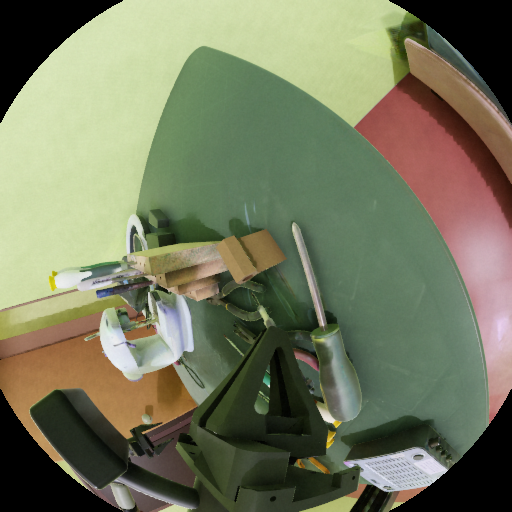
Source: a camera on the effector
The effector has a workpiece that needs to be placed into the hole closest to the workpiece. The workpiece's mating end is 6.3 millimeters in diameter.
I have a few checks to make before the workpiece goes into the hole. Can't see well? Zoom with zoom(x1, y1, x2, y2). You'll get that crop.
zoom(210, 250, 310, 350)
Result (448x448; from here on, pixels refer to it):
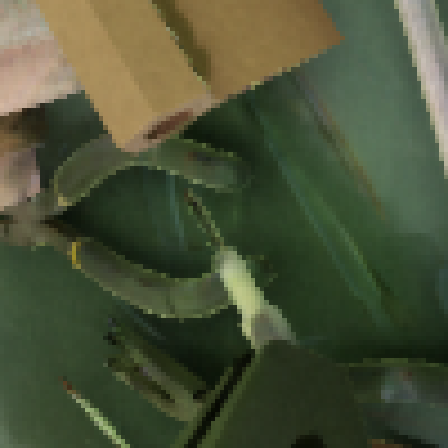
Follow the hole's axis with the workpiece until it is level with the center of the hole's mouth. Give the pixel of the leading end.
(155, 139)
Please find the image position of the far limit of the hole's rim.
(172, 130)
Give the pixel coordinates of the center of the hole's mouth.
(169, 125)
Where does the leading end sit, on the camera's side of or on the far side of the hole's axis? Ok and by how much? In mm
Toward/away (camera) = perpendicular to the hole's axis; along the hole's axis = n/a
Can't tell exactly from this view: probably between 8.0 mm to the camera's side and 6.0 mm to the far side. I'd look again from closer, or from another side.
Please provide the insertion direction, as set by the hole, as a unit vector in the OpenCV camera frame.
[-0.52, -0.81, 0.29]
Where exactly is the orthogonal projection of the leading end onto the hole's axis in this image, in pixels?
(200, 176)
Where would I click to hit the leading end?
(185, 189)
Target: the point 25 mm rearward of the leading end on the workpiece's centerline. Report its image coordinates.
(264, 325)
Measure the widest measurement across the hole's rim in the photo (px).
57 px
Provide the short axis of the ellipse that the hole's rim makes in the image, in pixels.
12 px
